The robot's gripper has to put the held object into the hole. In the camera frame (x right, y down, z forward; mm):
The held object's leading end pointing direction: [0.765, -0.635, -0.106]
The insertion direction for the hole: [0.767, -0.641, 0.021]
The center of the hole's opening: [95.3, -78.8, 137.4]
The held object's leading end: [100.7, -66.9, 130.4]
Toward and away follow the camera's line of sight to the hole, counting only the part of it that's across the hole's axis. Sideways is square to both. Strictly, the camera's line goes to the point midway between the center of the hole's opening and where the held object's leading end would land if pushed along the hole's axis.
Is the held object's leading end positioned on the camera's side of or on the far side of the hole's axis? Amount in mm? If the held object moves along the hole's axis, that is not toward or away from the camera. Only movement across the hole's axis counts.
6.2 mm to the camera's side

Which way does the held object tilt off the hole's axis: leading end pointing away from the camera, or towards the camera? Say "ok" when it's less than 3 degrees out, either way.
Towards

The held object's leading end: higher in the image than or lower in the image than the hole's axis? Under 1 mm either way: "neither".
Lower
